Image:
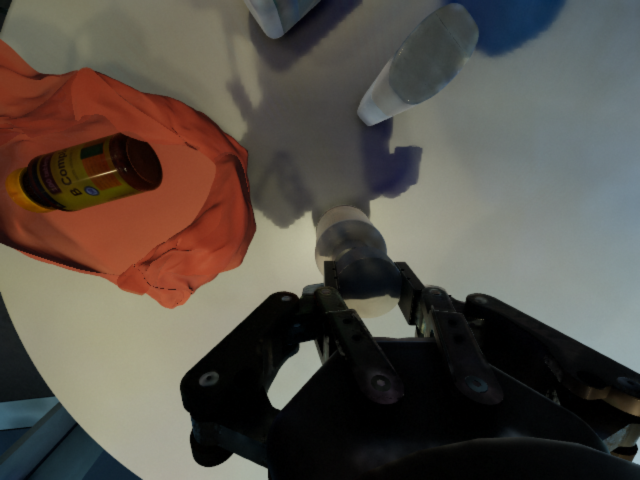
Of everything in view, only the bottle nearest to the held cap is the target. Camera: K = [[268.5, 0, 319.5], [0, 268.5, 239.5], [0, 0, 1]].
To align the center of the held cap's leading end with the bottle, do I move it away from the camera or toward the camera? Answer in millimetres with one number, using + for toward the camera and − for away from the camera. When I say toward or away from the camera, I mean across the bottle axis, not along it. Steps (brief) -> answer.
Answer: Leading end at (364, 274), bottle at (355, 268)
Gap along the axis ≈ 16.2 mm
Pushed straight on, it lands at (360, 264)
Its miss has a component of 2.1 px toward the camera
Scale that way ≈ 1.32 px/mm
Offset = 2.1 / 1.32 = 1.6 mm
Answer: -1.6

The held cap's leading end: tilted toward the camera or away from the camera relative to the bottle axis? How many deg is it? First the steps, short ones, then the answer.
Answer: If it were straight, the held cap would be seen about 27° from end-on
It's seen about 28° from end-on
Its rear end leans 28 - 27 = 1° away from the camera, so its leading end points toward the camera
Answer: Toward, 1 degree

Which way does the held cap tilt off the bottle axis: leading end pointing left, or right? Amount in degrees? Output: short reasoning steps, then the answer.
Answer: Leading end at (364, 274)
10 mm back along its center line: (366, 282)
If it were straight, that would be at (366, 281)
The difference has a component of 0.1 px left
At about 1.68 px/mm, that's 0.1 / 1.68 = 0.1 mm
Its rear end leans asin(0.1 / 10) = 1° that way, so its leading end points right
Answer: Right, 1 degree

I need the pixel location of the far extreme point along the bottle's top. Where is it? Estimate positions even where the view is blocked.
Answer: (361, 287)

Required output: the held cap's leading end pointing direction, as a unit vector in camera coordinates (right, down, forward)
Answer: [0.00, -0.33, 0.95]
